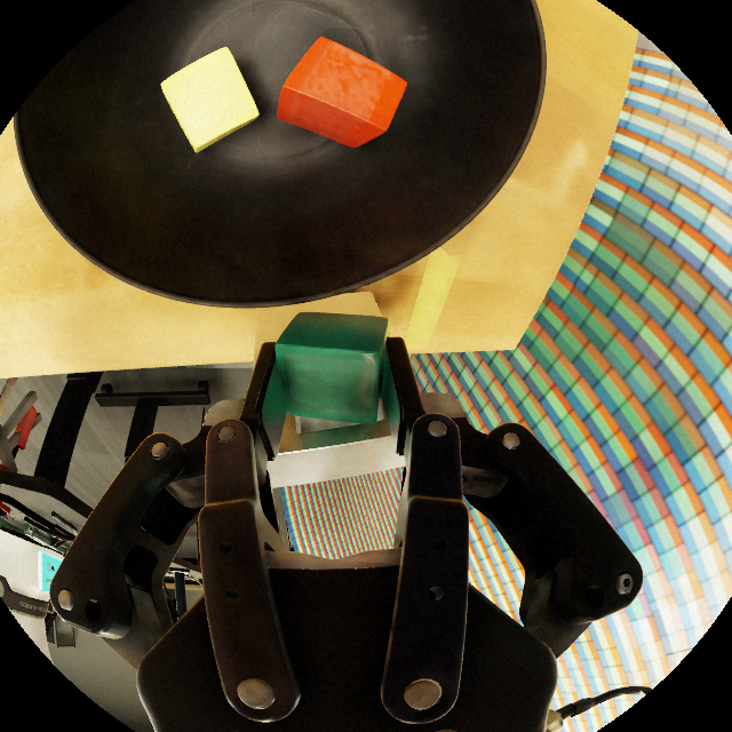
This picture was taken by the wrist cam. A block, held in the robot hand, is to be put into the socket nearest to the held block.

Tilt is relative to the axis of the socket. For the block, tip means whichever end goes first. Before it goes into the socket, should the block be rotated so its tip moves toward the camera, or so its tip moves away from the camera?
It should be rotated so its tip moves away from the camera.
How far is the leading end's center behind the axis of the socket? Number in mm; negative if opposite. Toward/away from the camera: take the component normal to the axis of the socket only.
-3.3
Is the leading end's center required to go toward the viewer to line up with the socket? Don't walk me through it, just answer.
no
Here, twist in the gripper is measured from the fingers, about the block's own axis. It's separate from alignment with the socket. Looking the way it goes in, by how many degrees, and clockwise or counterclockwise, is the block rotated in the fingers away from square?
It's rotated 10.1° clockwise away from square.
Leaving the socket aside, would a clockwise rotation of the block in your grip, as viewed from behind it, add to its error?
Yes
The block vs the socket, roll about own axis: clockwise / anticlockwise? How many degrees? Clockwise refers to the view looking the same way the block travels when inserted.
18.9 degrees clockwise
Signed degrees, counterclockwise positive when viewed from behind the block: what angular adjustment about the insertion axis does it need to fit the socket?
+18.9
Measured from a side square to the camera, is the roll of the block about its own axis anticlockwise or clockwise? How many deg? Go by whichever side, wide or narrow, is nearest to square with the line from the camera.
10.9 degrees clockwise
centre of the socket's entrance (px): [338, 401]
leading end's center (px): [338, 401]
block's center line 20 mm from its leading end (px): [337, 361]
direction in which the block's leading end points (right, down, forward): [-0.04, 0.80, 0.60]
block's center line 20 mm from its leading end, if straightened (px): [336, 367]
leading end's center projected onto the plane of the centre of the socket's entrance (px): [338, 408]
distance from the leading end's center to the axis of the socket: 3.3 mm
